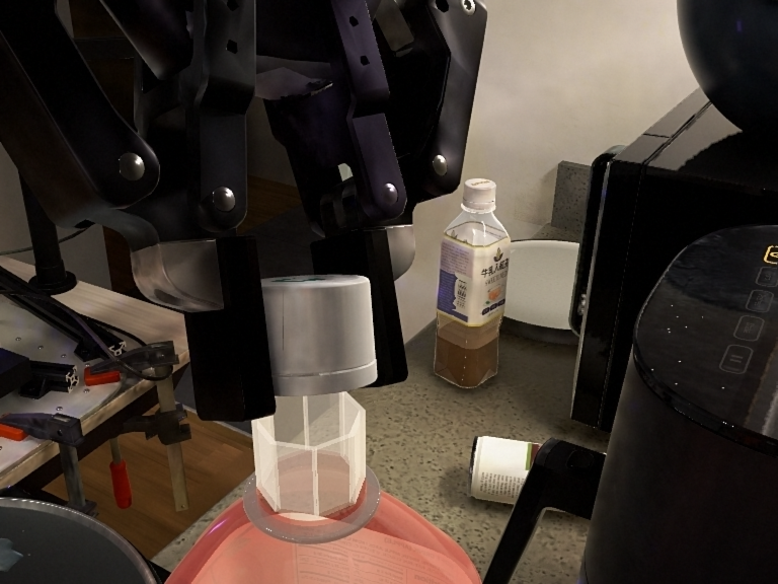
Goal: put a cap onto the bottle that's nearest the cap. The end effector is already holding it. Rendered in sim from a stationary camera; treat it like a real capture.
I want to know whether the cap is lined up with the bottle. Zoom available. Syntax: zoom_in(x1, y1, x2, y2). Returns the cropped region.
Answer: zoom_in(190, 200, 480, 490)
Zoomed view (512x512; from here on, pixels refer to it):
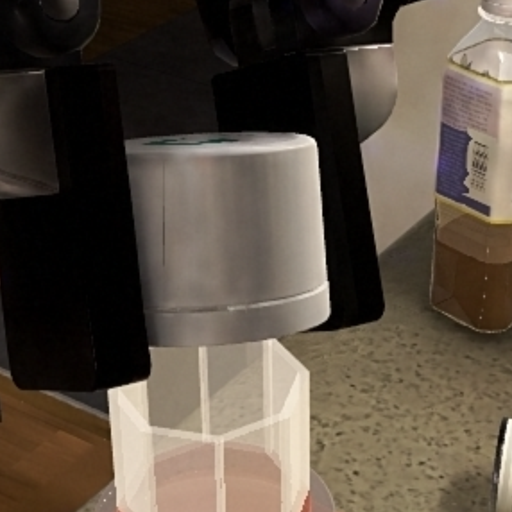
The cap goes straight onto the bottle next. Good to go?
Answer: No. Tilt the cap's back end 22 degrees nearer to the camera, pivoting on its lower end. Then slide it straight on.
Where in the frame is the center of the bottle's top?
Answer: (208, 380)
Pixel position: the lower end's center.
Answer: (206, 320)
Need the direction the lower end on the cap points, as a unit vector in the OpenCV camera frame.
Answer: [0.05, 0.99, 0.10]
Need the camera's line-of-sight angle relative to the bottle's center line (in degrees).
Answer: 54 degrees
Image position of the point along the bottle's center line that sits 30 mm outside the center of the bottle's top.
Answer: (203, 177)
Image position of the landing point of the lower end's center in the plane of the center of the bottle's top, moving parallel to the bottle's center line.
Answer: (208, 381)
